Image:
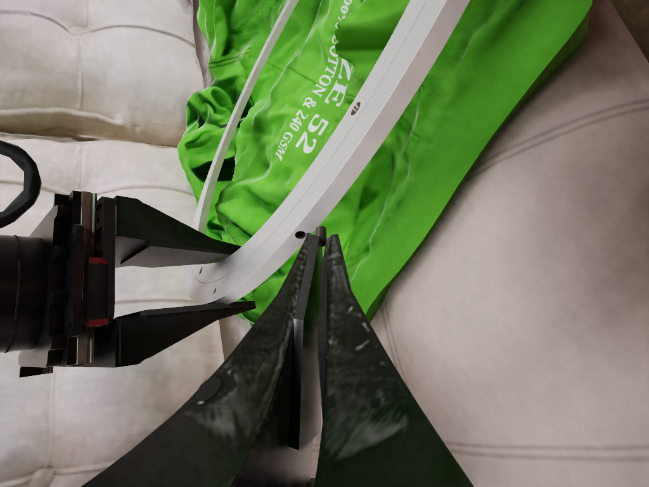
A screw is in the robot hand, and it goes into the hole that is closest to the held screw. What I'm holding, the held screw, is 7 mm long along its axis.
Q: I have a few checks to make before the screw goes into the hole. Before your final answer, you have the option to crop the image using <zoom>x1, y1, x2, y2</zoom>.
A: <zoom>290, 170, 390, 270</zoom>
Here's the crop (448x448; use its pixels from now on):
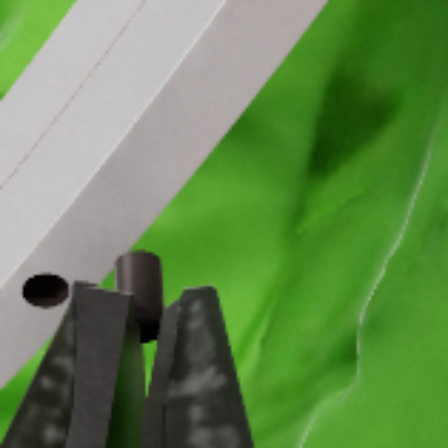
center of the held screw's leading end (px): (137, 263)
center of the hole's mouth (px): (46, 290)
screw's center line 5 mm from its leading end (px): (140, 311)
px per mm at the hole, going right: 10.8
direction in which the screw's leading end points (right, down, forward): [-0.06, -0.85, 0.53]
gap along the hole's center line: 4 mm
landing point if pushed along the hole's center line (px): (134, 233)
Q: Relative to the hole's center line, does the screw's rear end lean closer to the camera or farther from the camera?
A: farther
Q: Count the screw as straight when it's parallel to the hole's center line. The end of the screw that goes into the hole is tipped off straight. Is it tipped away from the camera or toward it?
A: toward
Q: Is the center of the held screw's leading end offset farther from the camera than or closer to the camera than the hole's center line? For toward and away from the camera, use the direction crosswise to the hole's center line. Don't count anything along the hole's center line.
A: closer
